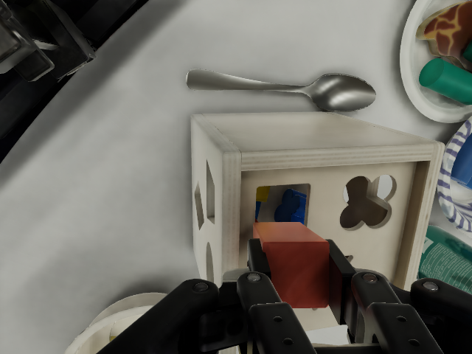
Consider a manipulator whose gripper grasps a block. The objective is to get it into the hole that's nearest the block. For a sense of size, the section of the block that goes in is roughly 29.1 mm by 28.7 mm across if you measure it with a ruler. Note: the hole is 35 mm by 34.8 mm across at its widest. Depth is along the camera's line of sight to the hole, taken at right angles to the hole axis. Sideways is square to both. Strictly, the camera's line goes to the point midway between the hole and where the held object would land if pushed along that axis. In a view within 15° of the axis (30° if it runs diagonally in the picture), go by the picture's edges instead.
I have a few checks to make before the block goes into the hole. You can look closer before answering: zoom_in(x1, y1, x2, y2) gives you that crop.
zoom_in(160, 140, 370, 350)
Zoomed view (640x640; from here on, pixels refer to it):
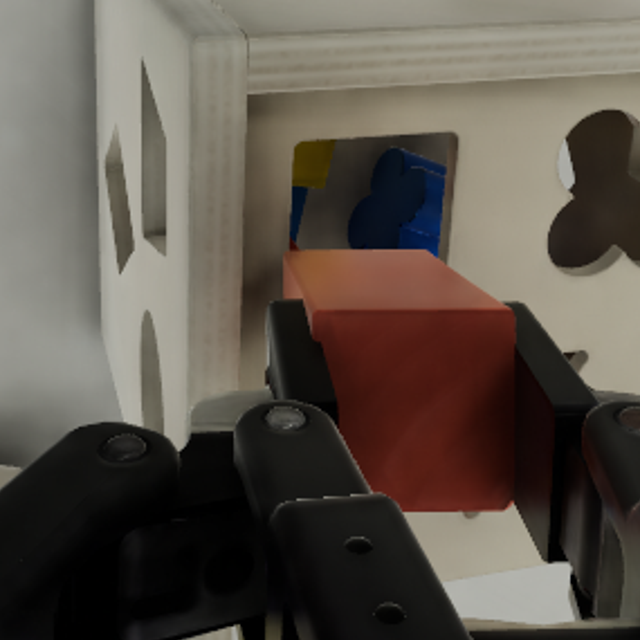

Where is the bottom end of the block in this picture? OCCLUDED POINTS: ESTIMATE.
(356, 321)

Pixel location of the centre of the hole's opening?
(372, 217)

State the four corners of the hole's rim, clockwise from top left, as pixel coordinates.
(293, 141), (459, 130), (444, 286), (286, 303)

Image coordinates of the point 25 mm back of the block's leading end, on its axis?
(375, 351)

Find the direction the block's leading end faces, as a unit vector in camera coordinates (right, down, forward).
[-0.02, -0.01, 1.00]

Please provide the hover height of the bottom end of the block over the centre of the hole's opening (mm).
9.4

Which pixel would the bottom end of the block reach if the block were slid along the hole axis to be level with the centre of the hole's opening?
(340, 299)

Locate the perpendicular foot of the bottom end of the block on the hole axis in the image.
(390, 237)

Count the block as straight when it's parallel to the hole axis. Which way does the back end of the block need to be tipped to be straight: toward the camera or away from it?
The back end needs to be tipped away from the camera.

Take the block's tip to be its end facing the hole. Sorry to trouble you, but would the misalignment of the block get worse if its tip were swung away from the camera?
Yes

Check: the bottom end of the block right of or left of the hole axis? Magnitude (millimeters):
15.6 mm left

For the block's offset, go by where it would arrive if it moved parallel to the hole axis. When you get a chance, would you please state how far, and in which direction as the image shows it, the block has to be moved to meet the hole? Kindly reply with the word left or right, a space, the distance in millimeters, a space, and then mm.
right 15.6 mm

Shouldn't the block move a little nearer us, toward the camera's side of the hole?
Yes

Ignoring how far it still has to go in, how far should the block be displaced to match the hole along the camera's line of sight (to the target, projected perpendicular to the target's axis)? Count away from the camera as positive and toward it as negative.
-10.6 mm
